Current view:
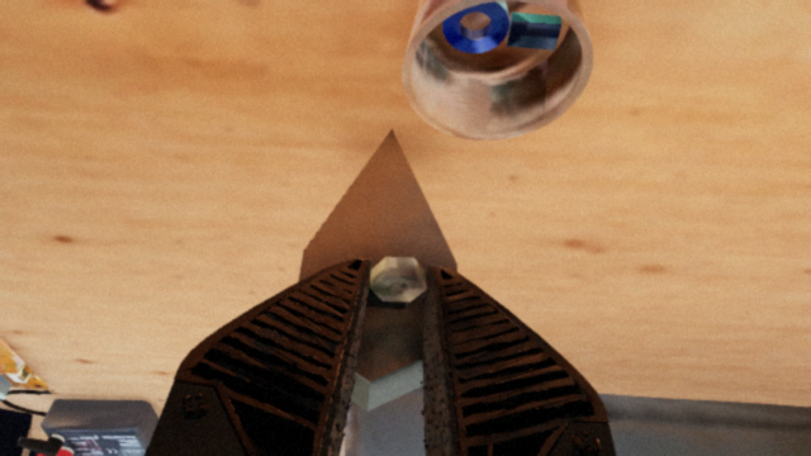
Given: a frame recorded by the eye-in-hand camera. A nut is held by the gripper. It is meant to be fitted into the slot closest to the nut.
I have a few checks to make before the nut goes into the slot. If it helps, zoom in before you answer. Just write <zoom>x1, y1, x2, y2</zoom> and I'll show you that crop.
<zoom>290, 210, 480, 400</zoom>
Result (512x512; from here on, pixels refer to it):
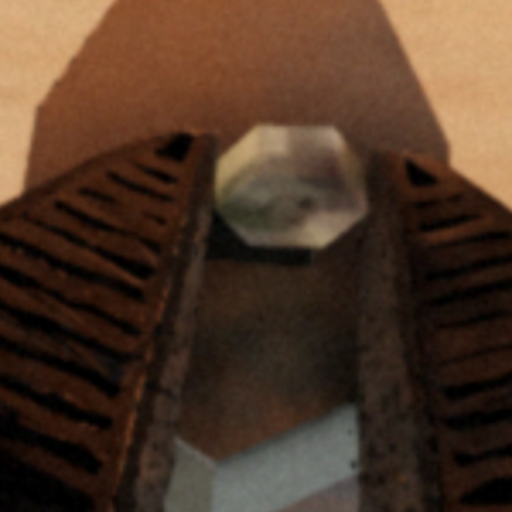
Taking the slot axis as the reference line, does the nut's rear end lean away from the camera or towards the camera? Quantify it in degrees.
Away, 2°
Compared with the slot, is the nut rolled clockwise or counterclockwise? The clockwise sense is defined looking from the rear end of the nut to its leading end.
Counterclockwise
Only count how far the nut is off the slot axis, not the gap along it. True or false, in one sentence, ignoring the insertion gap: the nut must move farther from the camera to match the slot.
True, it must move farther from the camera.
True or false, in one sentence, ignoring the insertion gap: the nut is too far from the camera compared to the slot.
False, it is not too far from the camera.
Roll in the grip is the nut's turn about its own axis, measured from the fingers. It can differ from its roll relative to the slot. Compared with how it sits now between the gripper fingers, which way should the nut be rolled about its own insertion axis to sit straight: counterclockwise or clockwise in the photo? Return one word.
clockwise
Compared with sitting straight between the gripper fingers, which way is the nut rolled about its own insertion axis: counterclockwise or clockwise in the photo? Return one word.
counterclockwise
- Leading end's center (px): (285, 222)
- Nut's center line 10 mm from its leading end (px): (295, 159)
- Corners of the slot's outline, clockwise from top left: (159, 189), (317, 203), (314, 267), (151, 254)
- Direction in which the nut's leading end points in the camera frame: [-0.10, 0.61, 0.78]
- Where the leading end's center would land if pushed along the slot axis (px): (281, 252)
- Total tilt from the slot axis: 2°
